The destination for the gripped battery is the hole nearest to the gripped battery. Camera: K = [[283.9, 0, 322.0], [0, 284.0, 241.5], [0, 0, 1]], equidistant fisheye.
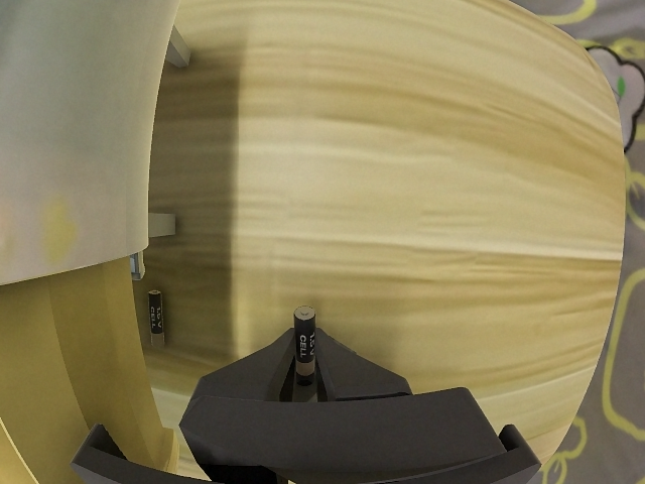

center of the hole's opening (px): (304,377)
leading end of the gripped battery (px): (305,368)
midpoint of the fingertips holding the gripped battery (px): (305,338)
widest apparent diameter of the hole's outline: 22 px
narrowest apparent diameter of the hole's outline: 18 px
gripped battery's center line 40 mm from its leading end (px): (304,318)
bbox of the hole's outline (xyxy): [293, 368, 315, 386]
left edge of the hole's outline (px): (293,377)
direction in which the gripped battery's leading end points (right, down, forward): [-0.04, 0.88, 0.47]
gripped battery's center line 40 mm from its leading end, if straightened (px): (305,321)
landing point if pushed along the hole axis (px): (305,372)
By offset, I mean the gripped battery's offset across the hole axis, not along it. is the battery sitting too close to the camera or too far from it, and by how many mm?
too far from the camera, 3.6 mm
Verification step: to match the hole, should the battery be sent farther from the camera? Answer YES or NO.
NO
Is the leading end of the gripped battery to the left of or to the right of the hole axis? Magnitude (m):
right, 0.0003 m
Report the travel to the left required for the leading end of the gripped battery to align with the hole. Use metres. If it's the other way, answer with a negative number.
0.0003
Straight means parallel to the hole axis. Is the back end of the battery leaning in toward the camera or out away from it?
away
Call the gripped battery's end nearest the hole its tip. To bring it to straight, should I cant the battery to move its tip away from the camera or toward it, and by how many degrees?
Tip away from the camera, 3.0°
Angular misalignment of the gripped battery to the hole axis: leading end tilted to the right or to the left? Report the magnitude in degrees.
right, 0.3°
